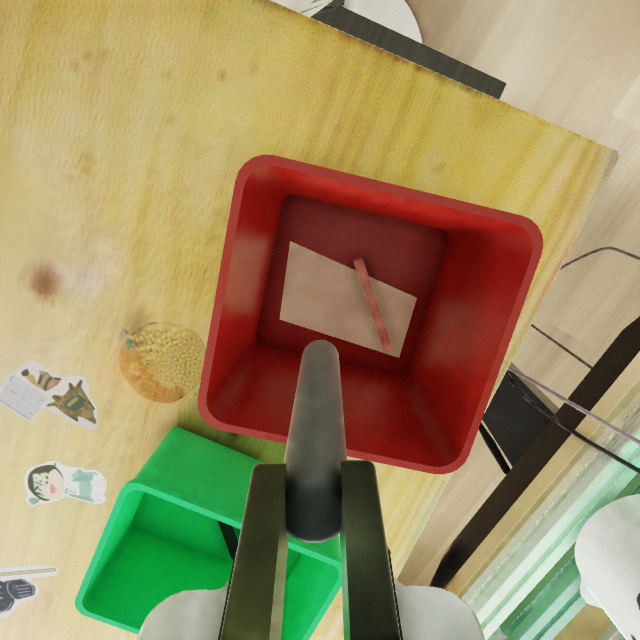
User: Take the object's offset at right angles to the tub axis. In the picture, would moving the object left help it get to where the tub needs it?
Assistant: No
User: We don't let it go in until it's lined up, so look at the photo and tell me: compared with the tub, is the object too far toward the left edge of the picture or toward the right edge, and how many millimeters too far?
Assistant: Toward the left edge, 19.5 mm
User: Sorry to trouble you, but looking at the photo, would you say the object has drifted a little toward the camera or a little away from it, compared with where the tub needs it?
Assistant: away
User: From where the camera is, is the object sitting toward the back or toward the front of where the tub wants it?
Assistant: back
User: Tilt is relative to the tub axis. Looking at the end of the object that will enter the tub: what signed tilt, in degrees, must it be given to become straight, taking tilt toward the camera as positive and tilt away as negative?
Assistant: 2°
